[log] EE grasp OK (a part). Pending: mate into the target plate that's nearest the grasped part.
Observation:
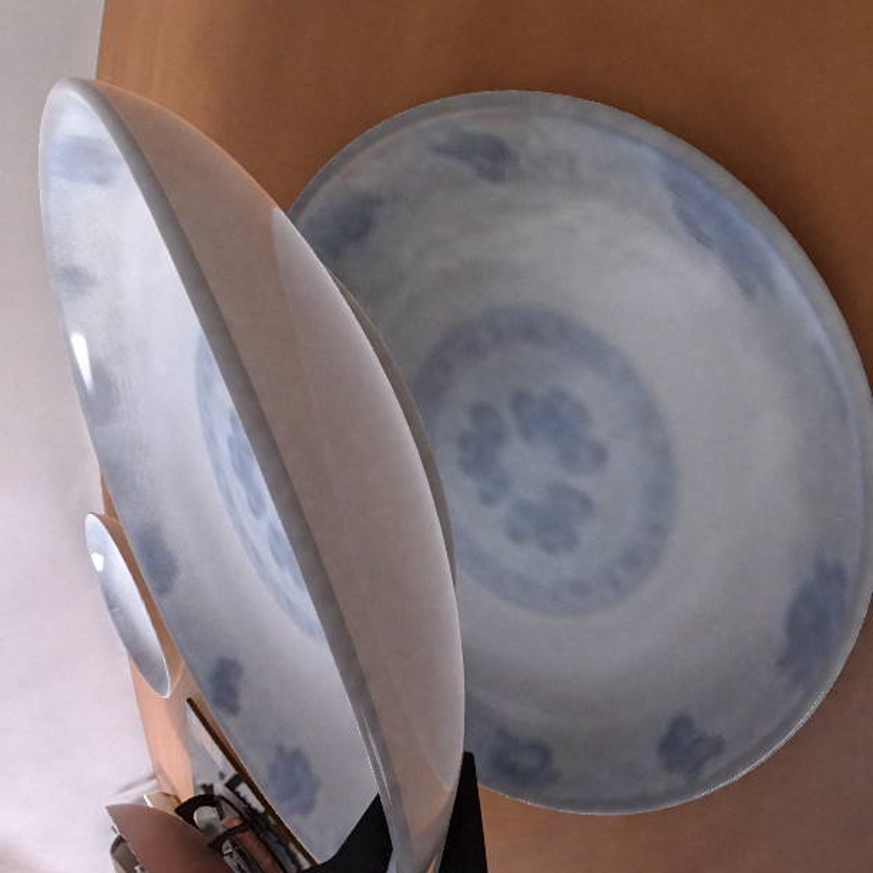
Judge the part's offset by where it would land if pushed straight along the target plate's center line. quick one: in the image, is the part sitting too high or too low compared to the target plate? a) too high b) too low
a

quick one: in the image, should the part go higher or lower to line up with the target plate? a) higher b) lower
b

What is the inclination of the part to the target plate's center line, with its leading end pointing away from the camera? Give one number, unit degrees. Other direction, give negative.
-10.4

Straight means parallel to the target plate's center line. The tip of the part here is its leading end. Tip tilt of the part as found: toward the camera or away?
As found, the tip is tilted 10.4° toward the camera.

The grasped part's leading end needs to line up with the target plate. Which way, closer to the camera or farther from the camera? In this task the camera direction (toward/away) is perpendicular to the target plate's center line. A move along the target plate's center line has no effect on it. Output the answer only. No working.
closer

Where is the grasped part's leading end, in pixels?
(289, 470)

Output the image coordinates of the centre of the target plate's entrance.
(454, 510)

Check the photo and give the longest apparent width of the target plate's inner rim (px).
729 px

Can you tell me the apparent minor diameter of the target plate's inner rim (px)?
592 px

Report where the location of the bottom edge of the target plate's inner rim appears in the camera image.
(563, 808)

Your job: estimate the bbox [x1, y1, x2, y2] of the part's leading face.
[196, 226, 458, 684]

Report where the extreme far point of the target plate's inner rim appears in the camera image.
(281, 562)

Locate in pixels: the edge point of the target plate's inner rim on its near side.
(849, 364)

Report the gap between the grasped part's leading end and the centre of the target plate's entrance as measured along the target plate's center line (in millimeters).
24.3 mm

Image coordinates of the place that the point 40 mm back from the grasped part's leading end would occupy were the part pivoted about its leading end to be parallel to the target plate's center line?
(154, 517)

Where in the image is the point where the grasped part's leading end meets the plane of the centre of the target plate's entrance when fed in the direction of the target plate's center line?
(355, 447)

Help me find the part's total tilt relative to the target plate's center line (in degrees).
10.5°
